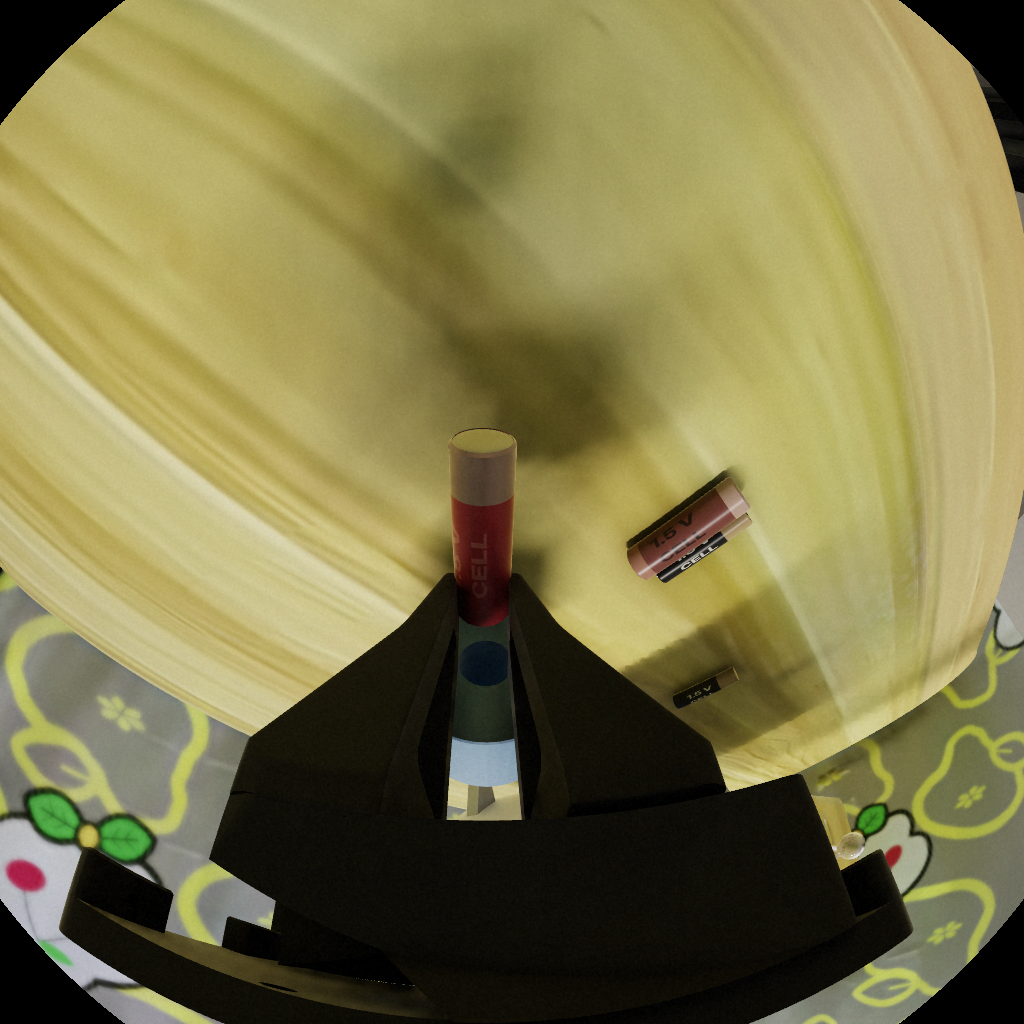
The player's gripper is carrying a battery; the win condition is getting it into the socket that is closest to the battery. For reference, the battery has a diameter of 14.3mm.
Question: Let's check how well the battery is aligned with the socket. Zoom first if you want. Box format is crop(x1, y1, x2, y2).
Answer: crop(280, 430, 590, 740)
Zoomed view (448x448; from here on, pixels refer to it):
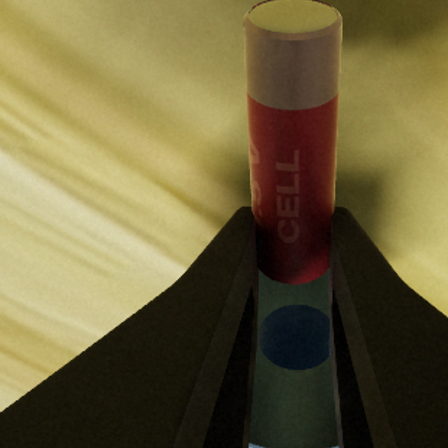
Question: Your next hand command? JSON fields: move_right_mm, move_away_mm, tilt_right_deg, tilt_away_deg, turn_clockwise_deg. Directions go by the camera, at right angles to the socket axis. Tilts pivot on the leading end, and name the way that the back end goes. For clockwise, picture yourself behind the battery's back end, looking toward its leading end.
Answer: {"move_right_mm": 0.7, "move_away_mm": -1.9, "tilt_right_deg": 0, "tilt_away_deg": -6, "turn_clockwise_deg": 0}
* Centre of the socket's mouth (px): (297, 336)
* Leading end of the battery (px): (293, 262)
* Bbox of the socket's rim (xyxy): [258, 304, 336, 370]
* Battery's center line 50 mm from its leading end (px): (293, 17)
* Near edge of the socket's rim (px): (297, 370)
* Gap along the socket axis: 24 mm
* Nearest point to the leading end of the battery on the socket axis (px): (297, 270)
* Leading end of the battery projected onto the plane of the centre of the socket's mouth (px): (294, 329)
